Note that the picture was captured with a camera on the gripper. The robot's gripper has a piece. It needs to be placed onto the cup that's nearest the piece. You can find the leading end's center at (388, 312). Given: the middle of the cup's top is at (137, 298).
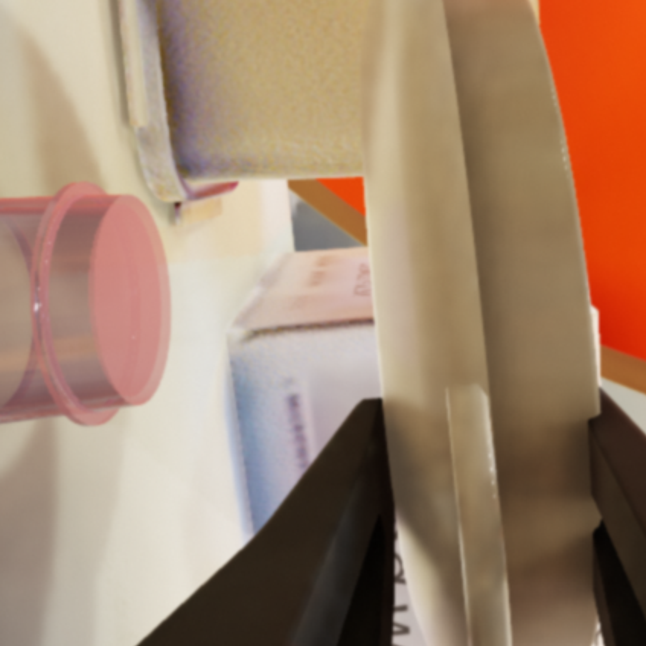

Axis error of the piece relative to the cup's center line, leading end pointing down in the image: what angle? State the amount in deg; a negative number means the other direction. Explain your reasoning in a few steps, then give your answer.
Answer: Leading end at (388, 312)
20 mm back along its center line: (491, 302)
If it were straight, that would be at (491, 303)
The difference has a component of 1.5 px up in the image
At about 5.21 px/mm, that's 1.5 / 5.21 = 0.3 mm
Its tail end leans asin(0.3 / 20) = 1° that way, so its leading end points down in the image
Final answer: 1
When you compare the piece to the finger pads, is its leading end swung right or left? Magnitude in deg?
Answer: 85° left
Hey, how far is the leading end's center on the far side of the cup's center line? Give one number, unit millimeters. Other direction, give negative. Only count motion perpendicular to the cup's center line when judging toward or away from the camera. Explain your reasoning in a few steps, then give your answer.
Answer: Leading end at (388, 312), cup at (137, 298)
Gap along the axis ≈ 47.4 mm
Pushed straight on, it lands at (138, 333)
Its miss has a component of 1.0 px towards the camera
Scale that way ≈ 1.9 px/mm
Offset = 1.0 / 1.9 = 0.5 mm
Final answer: -0.5
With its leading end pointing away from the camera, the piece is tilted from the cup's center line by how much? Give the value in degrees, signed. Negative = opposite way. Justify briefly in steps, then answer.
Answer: If it were straight, the piece would be seen about 87° from end-on
It's seen about 88° from end-on
Its tail end leans 88 - 87 = 1° away from the camera, so its leading end points towards the camera
Final answer: -1
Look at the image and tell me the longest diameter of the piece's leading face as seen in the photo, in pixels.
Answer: 608
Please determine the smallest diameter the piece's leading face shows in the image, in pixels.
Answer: 27
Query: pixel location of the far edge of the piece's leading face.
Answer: (395, 307)
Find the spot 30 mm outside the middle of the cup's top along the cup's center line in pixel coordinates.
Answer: (294, 285)
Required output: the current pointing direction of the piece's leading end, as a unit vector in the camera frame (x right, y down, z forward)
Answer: [-0.99, 0.09, -0.05]
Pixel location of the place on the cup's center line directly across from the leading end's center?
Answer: (385, 277)
